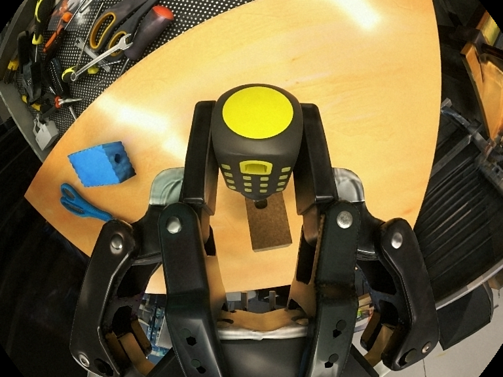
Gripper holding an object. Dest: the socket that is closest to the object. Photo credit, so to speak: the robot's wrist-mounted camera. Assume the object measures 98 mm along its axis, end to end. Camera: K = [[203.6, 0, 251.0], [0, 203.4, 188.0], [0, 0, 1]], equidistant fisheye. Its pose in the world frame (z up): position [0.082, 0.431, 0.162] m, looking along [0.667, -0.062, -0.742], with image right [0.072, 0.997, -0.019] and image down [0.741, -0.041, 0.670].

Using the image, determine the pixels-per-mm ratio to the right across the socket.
1.2
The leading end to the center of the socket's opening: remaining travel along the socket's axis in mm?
Can't tell exactly from this far: probably 19 to 37 mm. A closer look would help.
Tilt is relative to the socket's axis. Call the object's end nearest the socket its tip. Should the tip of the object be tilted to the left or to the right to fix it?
The tip should be tilted to the right.
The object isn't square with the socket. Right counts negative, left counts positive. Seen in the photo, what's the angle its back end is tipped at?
-3°
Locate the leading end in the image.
(256, 200)
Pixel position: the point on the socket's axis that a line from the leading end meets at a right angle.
(259, 191)
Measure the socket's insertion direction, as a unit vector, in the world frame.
[0.89, 0.00, -0.45]
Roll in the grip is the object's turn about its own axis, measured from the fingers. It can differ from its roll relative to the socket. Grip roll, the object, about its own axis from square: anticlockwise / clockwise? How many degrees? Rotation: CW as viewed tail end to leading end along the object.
Unclear from this view: somewhere between 15 degrees clockwise and 22 degrees anticlockwise. I'd look again from closer, or from another side.
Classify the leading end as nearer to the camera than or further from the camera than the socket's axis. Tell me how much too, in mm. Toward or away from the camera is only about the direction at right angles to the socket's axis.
nearer, 6 mm
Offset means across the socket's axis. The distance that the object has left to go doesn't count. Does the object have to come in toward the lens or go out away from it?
out
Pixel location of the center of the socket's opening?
(260, 202)
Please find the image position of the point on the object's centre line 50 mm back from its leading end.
(257, 172)
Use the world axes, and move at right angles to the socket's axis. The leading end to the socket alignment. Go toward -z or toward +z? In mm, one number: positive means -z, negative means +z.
6
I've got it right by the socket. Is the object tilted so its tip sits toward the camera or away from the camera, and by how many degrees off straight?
Tip away from the camera, 2°
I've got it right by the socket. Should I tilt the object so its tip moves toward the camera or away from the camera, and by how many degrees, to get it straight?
Tip toward the camera, 2°
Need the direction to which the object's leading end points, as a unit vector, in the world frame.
[0.88, -0.06, -0.48]
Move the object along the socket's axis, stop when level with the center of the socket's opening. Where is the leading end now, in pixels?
(257, 209)
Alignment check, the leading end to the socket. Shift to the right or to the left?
right
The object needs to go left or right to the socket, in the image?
Right
